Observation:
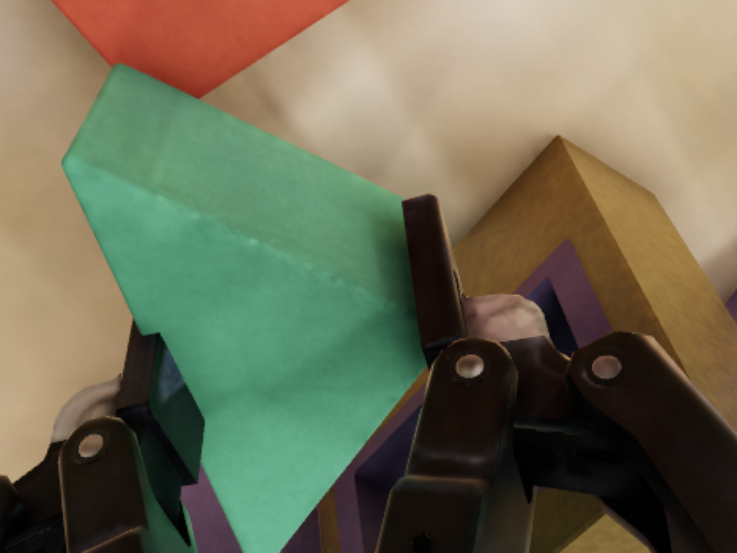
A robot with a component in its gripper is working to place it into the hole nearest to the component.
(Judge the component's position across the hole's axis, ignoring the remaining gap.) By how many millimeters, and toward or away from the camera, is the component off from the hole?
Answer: 9.4 mm toward the camera.
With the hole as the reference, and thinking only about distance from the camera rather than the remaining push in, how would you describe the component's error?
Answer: Closer to the camera than the target
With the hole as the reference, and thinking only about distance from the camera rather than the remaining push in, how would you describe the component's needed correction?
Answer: Further from the camera
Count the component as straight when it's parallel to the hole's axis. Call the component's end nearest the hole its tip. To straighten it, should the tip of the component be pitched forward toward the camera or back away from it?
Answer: The tip should be pitched back away from the camera.
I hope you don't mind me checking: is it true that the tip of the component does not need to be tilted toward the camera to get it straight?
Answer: Yes
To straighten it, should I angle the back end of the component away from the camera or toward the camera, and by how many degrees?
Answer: Toward the camera, 10 degrees
